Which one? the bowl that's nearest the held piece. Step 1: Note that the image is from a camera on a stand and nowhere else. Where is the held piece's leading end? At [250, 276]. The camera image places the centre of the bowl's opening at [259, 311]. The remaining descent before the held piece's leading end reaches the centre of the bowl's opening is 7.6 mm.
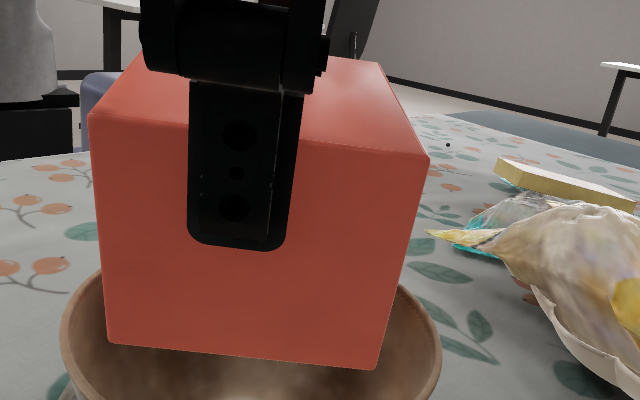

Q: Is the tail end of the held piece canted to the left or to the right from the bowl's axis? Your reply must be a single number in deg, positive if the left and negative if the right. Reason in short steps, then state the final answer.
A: Leading end at [250, 276]
10 mm back along its center line: [252, 252]
If it were straight, that would be at [252, 249]
The difference has a component of 0.3 px to the left
At about 3.1 px/mm, that's 0.3 / 3.1 = 0.1 mm
Its tail end leans asin(0.1 / 10) = 1° that way, so its leading end points to the right
Answer: +1
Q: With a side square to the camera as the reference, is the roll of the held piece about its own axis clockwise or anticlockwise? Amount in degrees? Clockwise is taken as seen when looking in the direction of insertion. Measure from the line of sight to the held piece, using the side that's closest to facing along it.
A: clockwise, 4°
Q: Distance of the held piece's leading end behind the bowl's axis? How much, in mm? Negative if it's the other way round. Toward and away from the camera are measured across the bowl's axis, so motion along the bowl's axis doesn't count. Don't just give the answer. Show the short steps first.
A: Leading end at [250, 276], bowl at [259, 311]
Gap along the axis ≈ 7.6 mm
Pushed straight in, it lands at [248, 296]
Its miss has a component of 13.6 px away from the viewer
Scale that way ≈ 1.64 px/mm
Offset = 13.6 / 1.64 = 8.3 mm
Answer: +8.3
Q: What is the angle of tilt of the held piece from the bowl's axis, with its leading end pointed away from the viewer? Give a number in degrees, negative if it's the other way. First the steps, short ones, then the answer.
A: If it were straight, the held piece would be seen about 61° from end-on
It's seen about 51° from end-on
Its tail end leans 61 - 51 = 10° toward the viewer, so its leading end points away from the viewer
Answer: +10
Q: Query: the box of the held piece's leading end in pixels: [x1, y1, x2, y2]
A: [88, 206, 373, 373]
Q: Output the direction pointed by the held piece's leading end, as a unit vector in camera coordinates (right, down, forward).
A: [-0.13, 0.85, 0.50]
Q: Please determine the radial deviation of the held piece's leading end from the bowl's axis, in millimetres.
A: 9.4 mm
